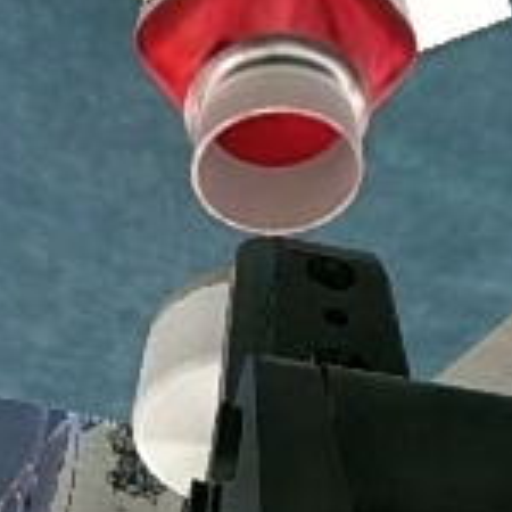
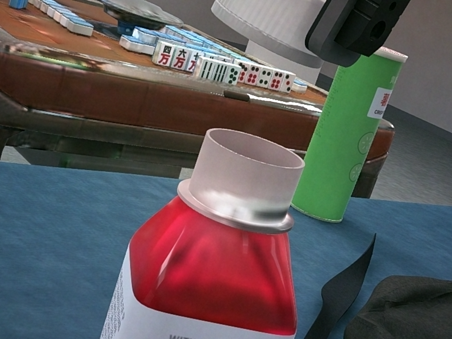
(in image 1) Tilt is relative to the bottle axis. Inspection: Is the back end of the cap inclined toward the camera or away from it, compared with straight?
The back end is inclined 10° toward the camera.
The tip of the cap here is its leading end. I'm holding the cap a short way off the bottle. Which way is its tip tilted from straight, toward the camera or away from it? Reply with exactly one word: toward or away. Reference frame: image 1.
away
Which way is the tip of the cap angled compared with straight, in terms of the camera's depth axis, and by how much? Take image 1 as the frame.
Away from the camera, 10°
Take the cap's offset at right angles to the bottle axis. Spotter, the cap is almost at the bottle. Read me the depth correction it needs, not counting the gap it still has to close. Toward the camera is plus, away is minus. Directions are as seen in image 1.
+10.5 mm
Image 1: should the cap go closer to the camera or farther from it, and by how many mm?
closer to the camera, 10.5 mm
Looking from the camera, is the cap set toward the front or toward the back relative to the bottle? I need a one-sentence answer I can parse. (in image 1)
It is set toward the back.
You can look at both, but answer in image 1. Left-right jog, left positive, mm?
-2.7 mm
